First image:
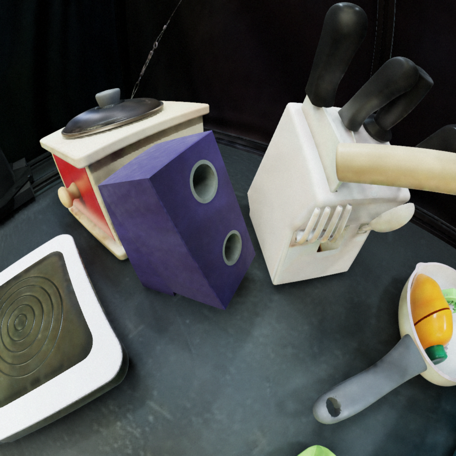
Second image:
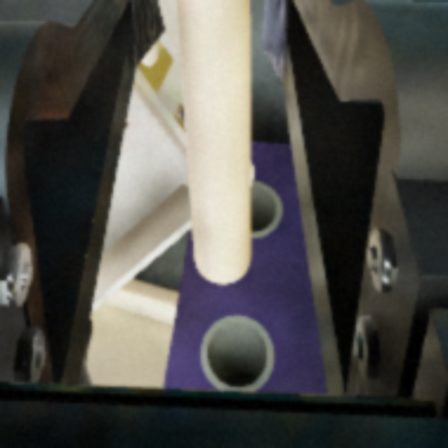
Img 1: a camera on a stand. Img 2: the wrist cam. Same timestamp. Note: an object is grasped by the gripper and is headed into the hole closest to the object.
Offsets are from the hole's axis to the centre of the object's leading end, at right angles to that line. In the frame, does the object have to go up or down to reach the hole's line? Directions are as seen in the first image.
It has to go down in the frame.
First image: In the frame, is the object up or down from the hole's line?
It's up from the line in the frame.
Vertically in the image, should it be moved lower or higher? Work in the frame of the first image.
Lower
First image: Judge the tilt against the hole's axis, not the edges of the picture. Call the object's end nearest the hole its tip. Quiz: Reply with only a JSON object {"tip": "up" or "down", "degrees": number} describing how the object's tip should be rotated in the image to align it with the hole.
{"tip": "down", "degrees": 2}
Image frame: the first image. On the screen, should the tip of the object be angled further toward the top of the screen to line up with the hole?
No
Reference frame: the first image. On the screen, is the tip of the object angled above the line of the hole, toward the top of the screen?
Yes
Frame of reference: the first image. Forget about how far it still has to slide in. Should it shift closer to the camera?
No
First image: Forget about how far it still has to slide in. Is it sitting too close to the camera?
Yes
